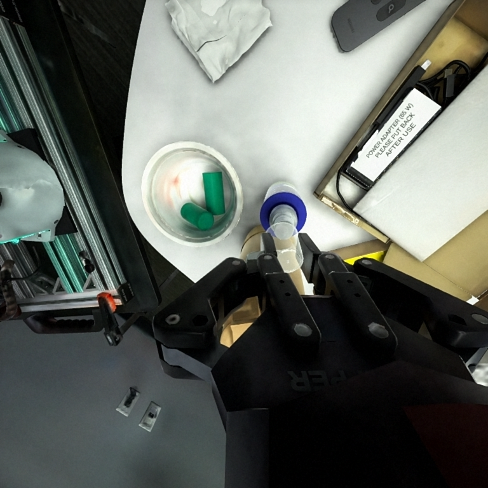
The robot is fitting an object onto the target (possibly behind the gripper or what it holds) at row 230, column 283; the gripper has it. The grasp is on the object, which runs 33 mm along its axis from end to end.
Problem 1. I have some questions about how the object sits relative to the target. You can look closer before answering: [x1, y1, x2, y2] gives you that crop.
[220, 200, 320, 300]
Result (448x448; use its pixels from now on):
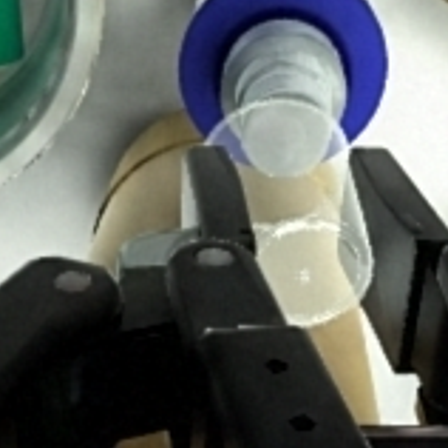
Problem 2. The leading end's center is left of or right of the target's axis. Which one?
left
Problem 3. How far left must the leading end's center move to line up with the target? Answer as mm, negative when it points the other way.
-2.5
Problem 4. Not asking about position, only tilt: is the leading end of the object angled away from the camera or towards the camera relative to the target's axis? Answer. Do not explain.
towards
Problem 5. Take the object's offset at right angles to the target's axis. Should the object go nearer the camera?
Yes
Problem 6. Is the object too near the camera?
No
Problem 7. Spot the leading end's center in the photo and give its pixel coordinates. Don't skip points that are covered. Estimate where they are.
(273, 165)
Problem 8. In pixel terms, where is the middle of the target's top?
(285, 136)
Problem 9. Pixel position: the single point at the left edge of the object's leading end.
(198, 174)
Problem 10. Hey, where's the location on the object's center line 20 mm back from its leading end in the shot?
(291, 228)
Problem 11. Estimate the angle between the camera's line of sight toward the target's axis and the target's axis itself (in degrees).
17
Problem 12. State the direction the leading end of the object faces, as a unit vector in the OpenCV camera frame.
[-0.01, -0.54, 0.84]
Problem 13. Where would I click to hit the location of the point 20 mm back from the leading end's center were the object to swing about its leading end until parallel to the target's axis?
(274, 205)
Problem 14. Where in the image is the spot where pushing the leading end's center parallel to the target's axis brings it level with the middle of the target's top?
(272, 141)
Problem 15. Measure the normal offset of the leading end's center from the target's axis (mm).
2.7
